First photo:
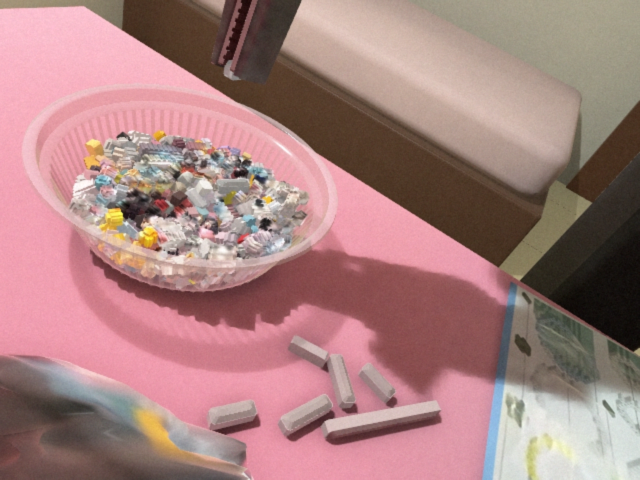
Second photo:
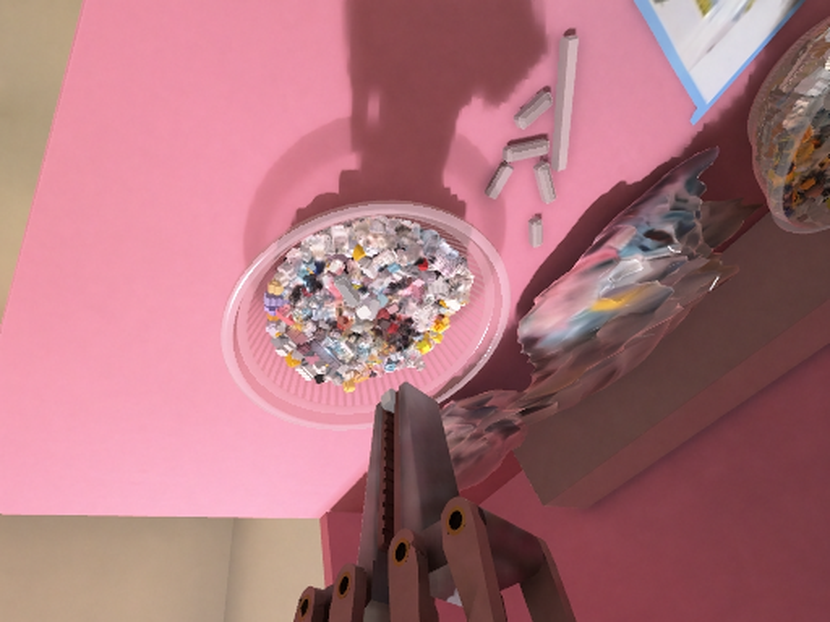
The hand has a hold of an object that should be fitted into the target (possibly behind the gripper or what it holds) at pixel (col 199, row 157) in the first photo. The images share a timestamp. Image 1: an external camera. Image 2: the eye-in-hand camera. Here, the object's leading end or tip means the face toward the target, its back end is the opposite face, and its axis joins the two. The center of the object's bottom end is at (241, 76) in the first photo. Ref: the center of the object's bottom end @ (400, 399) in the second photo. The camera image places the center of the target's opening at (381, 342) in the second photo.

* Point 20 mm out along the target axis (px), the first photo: (206, 125)
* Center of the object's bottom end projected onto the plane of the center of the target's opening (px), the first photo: (221, 160)
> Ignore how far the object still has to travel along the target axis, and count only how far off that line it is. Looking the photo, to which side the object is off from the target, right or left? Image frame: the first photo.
Right
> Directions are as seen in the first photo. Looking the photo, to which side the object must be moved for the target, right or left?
Left
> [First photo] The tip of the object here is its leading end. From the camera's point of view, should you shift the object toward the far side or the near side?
The near side
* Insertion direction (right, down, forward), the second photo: [-0.29, -0.60, 0.75]
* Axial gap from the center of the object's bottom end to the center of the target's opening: 49.0 mm
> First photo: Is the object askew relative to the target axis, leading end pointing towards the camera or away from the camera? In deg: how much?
5.5° towards
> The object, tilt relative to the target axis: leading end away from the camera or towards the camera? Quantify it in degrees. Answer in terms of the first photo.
5.5° towards
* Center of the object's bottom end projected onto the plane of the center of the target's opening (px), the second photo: (377, 327)
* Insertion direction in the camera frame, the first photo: [-0.33, 0.71, 0.62]
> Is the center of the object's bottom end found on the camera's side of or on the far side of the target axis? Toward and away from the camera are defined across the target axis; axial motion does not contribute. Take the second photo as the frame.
Camera's side
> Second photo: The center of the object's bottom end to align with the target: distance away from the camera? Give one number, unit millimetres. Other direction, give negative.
11.6
